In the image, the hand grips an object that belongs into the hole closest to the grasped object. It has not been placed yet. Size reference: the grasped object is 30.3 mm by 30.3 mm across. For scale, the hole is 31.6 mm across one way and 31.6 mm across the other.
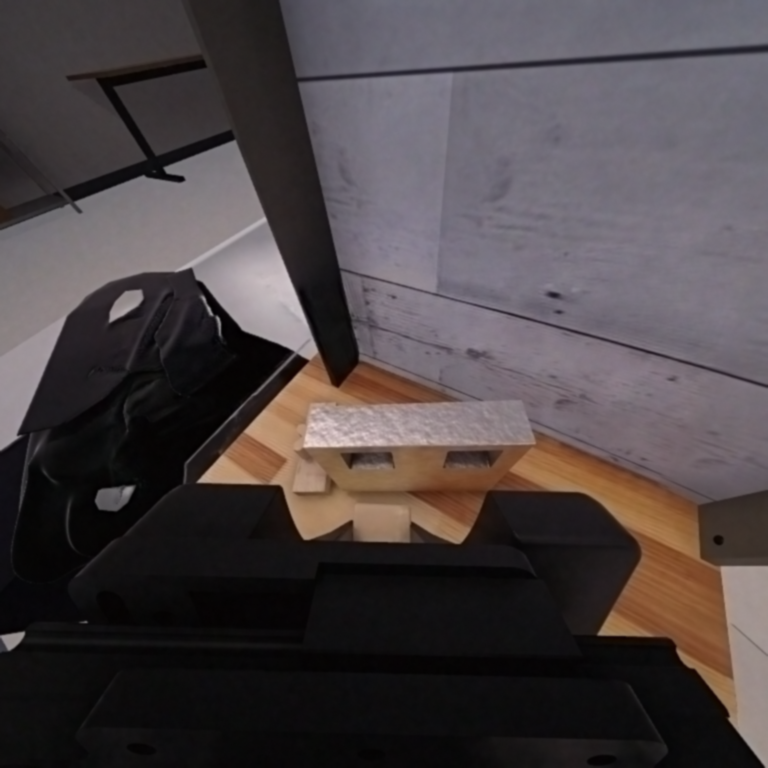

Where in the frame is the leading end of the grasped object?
(380, 509)
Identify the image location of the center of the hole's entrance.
(369, 461)
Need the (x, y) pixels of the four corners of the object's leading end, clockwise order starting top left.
(354, 502), (411, 504), (401, 514), (353, 512)
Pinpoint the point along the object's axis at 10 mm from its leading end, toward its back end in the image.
(379, 528)
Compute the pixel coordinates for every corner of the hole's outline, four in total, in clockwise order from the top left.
(339, 452), (392, 452), (394, 468), (349, 469)
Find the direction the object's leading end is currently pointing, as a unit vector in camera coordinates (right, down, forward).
[0.02, -0.81, 0.59]
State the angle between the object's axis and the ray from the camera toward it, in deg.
80°
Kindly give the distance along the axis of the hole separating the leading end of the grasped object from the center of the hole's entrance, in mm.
27.9 mm
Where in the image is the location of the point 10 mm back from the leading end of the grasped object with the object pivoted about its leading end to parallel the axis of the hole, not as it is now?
(380, 528)
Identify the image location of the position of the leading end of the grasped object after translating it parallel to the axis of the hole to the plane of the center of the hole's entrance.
(381, 461)
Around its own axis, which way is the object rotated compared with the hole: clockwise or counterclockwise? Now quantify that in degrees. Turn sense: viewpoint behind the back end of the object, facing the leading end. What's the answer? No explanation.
Clockwise, 12°
